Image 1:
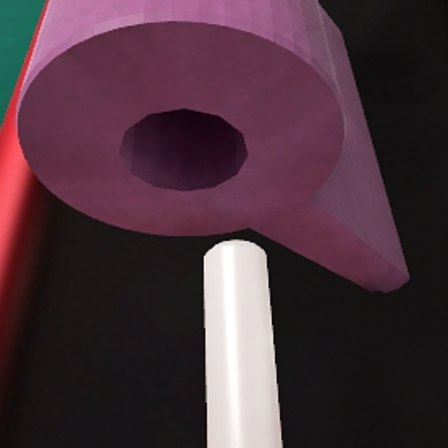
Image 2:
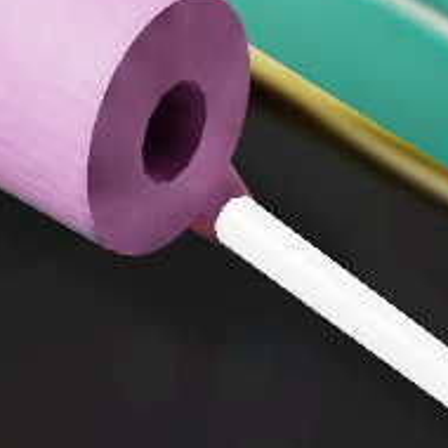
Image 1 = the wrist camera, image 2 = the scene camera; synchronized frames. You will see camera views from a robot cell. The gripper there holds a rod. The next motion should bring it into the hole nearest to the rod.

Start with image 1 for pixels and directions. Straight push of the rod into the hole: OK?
No. Tilt the rod's back end 9 deg to the near side, pivoting on its leading end. Shift the rod 3.5 mm left and 7.3 mm to the near side. Then guide it straight in.
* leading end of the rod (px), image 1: (234, 247)
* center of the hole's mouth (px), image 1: (184, 154)
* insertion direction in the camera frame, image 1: [-0.03, -0.77, 0.64]
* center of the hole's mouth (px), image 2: (175, 133)
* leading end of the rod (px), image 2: (226, 213)
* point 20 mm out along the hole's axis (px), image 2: (393, 262)
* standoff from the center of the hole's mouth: 3.2 mm
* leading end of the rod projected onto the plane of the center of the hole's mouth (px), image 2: (194, 195)
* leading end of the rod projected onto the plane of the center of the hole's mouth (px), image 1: (232, 212)
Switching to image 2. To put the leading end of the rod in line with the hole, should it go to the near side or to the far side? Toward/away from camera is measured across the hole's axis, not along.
near side
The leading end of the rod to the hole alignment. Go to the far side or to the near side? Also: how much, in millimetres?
7.3 mm to the near side
